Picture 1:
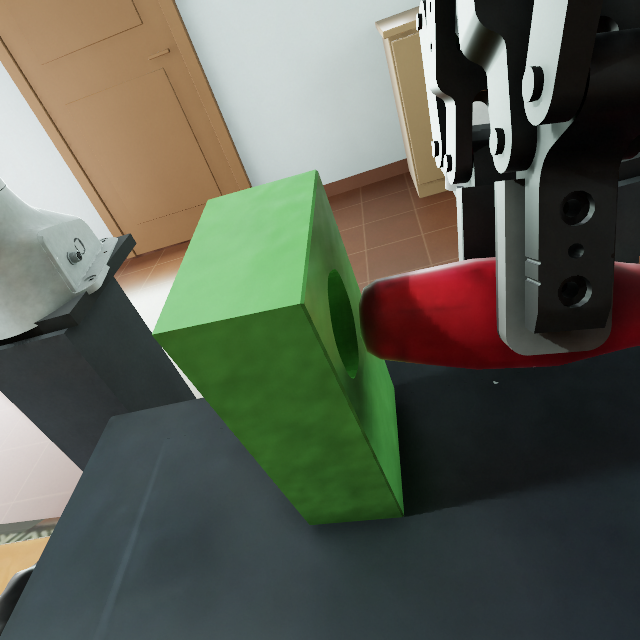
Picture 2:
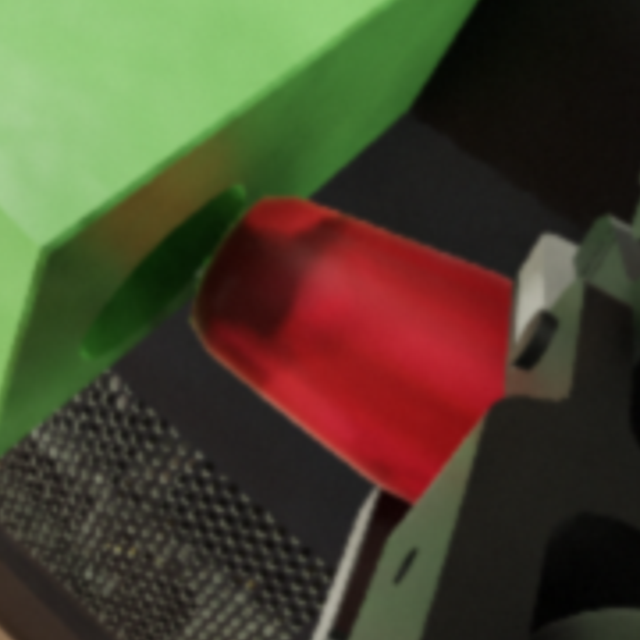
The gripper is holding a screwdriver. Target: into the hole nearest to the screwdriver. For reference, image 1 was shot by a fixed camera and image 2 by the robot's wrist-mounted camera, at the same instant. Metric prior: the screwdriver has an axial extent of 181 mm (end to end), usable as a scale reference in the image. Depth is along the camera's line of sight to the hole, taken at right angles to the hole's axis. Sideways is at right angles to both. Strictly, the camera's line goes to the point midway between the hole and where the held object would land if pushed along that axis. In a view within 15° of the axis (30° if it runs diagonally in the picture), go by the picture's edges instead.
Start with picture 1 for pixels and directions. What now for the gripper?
Swing the screwdriver's tail end 7.7° toward the top of the picture and 10.5° to the near side, pivoting on its leading end. Shift the screwdriver 6.1 mm to the near side. Then guide it straight in.
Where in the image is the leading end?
[359, 320]
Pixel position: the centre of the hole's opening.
[344, 323]
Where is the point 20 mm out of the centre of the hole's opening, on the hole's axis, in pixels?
[423, 307]
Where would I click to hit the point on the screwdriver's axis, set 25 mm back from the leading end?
[455, 314]
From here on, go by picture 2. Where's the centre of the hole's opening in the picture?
[165, 274]
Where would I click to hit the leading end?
[216, 252]
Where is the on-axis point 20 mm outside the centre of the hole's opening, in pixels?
[290, 389]
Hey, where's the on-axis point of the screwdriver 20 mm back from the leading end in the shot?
[363, 339]
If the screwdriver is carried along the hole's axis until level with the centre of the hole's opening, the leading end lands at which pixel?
[198, 236]
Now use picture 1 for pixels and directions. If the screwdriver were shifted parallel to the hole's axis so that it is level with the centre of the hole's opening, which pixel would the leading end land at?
[349, 322]
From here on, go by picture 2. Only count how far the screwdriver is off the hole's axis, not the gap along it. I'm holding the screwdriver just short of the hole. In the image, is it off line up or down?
up
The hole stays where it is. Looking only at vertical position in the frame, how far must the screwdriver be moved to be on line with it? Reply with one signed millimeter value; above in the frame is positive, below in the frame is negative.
-6.0 mm
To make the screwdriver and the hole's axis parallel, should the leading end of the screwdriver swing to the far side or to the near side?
far side
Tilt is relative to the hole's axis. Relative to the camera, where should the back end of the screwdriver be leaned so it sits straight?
Toward the camera
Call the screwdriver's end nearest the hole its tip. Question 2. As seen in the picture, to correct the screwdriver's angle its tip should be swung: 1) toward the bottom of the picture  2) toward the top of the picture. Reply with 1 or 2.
2
